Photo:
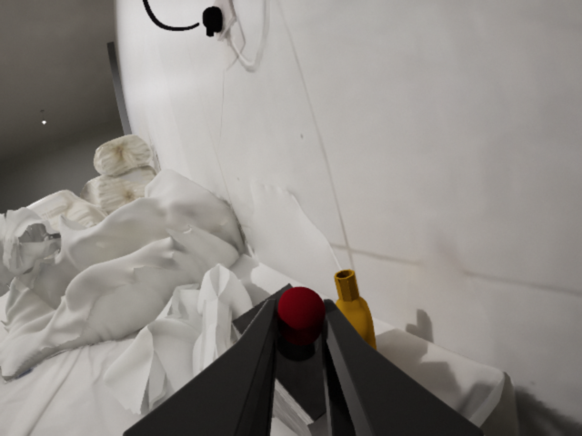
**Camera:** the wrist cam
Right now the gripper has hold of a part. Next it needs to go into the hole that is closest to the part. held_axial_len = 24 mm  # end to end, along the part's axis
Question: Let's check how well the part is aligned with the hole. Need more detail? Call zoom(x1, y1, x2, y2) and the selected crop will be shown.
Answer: zoom(240, 280, 350, 390)
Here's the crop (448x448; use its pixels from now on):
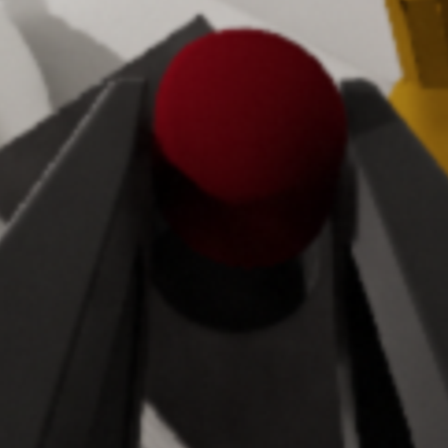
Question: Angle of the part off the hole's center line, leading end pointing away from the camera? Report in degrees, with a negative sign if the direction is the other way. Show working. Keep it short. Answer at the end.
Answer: If it were straight, the part would be seen about 22° from end-on
It's seen about 14° from end-on
Its rear end leans 22 - 14 = 8° towards the camera, so its leading end points away from the camera
Final answer: 8
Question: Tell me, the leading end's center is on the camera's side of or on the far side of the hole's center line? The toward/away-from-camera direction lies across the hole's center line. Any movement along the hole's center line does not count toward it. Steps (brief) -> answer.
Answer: Leading end at (242, 179), hole at (228, 249)
Gap along the axis ≈ 18.0 mm
Pushed straight in, it lands at (232, 238)
Its miss has a component of 11.5 px away from the camera
Scale that way ≈ 8.53 px/mm
Offset = 11.5 / 8.53 = 1.3 mm
Final answer: far side
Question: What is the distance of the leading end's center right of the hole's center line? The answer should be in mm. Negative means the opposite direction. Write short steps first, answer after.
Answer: Leading end at (242, 179), hole at (228, 249)
Gap along the axis ≈ 18.0 mm
Pushed straight in, it lands at (232, 238)
Its miss has a component of 2.4 px right
Scale that way ≈ 9.23 px/mm
Offset = 2.4 / 9.23 = 0.3 mm
Final answer: 0.3
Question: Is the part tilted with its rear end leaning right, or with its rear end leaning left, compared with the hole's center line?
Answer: right
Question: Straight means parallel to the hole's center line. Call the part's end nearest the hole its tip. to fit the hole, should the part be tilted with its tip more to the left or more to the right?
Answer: right
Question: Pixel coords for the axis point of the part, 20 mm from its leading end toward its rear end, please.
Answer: (268, 125)
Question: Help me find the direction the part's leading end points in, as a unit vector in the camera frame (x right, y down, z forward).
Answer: [-0.08, 0.55, 0.83]
